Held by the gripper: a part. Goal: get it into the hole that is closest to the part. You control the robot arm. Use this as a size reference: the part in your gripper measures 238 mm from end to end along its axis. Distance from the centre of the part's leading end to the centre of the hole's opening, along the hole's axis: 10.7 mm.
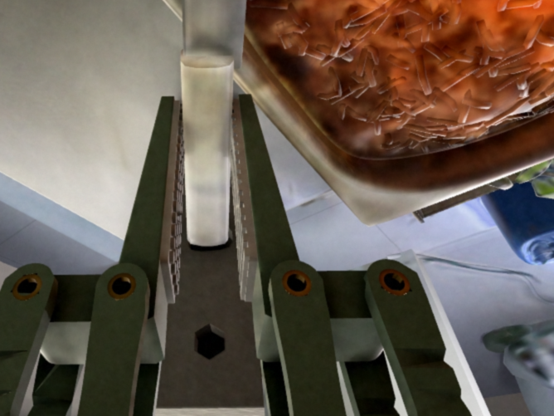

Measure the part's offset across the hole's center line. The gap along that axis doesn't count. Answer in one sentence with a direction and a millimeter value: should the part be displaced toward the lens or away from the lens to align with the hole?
It should be displaced 8 mm away from the lens.
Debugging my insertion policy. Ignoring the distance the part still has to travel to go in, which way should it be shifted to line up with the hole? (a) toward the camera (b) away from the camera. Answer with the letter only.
b
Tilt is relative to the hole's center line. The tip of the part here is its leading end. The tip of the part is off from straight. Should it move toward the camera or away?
toward
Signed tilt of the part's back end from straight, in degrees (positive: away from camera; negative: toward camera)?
-6°
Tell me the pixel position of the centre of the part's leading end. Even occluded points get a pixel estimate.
(207, 240)
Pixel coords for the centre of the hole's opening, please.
(209, 238)
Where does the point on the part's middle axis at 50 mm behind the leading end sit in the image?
(207, 185)
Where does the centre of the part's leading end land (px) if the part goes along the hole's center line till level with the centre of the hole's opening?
(210, 250)
